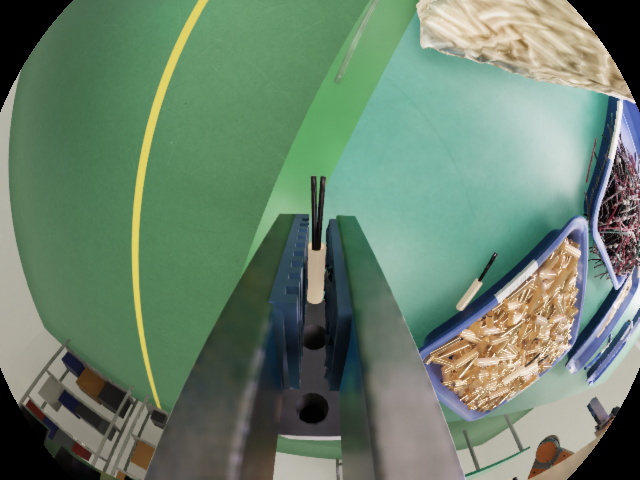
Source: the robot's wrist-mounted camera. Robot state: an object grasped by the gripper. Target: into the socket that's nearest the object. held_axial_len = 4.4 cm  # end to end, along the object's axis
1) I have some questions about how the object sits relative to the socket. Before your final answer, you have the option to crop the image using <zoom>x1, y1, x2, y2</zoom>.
<zoom>190, 210, 350, 370</zoom>
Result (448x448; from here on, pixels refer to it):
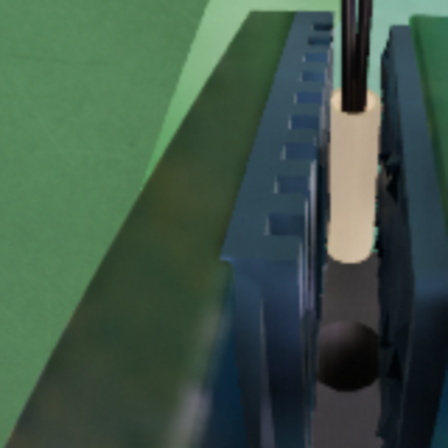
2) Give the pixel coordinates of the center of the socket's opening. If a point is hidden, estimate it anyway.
(346, 355)
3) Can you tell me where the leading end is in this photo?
(349, 252)
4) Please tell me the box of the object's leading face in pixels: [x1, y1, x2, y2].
[326, 236, 371, 269]
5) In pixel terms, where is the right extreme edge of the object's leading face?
(372, 252)
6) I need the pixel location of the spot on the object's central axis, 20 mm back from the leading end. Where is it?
(352, 124)
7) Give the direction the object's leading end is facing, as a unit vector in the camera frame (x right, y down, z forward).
[-0.03, 0.84, 0.54]
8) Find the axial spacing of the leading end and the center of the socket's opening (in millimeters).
20 mm
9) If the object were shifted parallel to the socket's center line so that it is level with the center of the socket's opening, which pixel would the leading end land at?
(347, 329)
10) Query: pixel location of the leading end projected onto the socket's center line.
(348, 281)
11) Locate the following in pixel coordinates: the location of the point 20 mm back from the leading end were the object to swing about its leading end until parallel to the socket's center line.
(351, 139)
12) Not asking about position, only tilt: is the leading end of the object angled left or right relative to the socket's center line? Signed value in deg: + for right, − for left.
0
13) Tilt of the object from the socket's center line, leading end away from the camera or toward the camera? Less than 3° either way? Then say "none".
toward
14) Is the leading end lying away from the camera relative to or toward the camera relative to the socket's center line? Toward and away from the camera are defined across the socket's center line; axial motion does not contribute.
away
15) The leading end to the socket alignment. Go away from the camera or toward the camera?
toward
